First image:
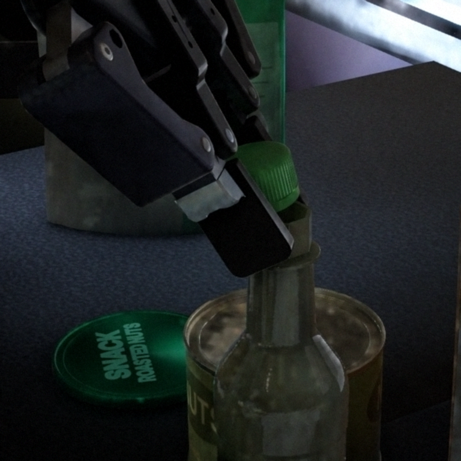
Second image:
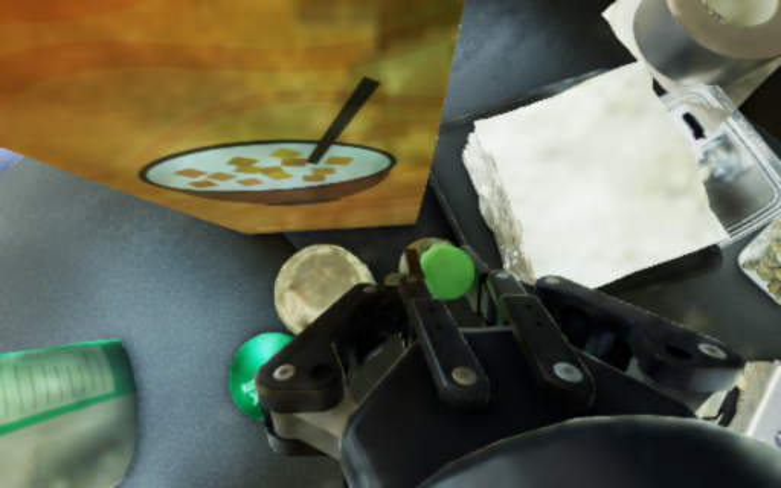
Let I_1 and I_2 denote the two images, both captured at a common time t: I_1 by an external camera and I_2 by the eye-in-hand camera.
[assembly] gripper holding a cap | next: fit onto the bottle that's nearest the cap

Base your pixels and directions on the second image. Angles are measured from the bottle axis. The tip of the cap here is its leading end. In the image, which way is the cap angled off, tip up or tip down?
Tip up
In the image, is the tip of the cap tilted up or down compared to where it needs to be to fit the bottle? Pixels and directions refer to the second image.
up
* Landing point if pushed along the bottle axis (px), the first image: (260, 209)
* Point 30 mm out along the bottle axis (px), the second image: (451, 250)
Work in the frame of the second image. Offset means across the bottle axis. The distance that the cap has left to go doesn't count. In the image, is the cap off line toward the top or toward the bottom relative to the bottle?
Toward the bottom
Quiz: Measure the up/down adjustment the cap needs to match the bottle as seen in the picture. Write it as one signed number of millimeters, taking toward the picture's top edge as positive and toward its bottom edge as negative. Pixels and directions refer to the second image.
+6.7 mm
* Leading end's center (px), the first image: (260, 200)
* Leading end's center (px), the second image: (442, 269)
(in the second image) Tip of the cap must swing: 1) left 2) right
2
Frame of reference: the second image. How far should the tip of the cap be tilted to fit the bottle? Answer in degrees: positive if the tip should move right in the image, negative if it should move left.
+3°
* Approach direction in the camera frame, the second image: [0.04, 0.17, 0.99]
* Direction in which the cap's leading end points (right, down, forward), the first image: [0.23, 0.88, 0.43]
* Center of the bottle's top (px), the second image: (441, 257)
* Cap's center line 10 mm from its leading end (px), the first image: (254, 172)
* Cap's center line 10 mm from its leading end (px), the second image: (446, 272)
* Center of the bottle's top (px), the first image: (280, 211)
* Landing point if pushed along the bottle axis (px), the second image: (441, 270)
